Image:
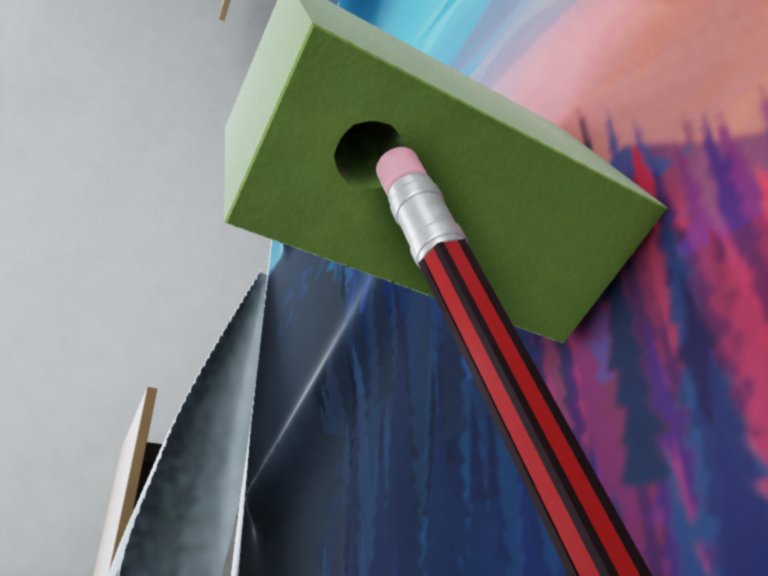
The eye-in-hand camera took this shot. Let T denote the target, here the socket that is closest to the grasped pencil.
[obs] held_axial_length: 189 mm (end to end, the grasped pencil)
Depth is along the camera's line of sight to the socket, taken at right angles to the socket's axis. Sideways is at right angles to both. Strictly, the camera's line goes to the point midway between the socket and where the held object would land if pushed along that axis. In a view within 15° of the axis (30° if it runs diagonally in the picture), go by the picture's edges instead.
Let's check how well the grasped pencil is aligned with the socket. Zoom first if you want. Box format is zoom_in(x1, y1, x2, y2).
zoom_in(250, 30, 510, 290)
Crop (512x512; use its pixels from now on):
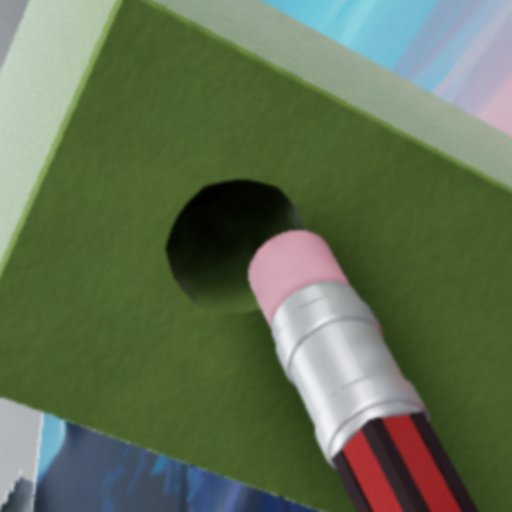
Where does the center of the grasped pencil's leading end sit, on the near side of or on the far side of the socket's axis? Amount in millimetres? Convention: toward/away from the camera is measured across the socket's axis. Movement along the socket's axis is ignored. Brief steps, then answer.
Leading end at (286, 260), socket at (237, 248)
Gap along the axis ≈ 1.0 mm
Pushed straight in, it lands at (284, 256)
Its miss has a component of 30.0 px to the far side
Scale that way ≈ 11.09 px/mm
Offset = 30.0 / 11.09 = 2.7 mm
=> Far side, 2.7 mm
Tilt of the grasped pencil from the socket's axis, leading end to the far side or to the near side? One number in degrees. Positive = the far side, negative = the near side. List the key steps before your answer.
Leading end at (286, 260)
20 mm back along its center line: (374, 430)
If it were straight, that would be at (348, 366)
The difference has a component of 76.7 px to the far side
At about 11.74 px/mm, that's 76.7 / 11.74 = 6.5 mm
Its rear end leans asin(6.5 / 20) = 19° that way, so its leading end points to the near side
=> -19
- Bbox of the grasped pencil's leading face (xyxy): [245, 225, 327, 294]
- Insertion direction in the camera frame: [-0.20, -0.53, 0.82]
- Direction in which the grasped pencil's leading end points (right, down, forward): [-0.31, -0.74, 0.59]
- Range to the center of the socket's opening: 10.6 cm
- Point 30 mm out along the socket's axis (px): (325, 420)
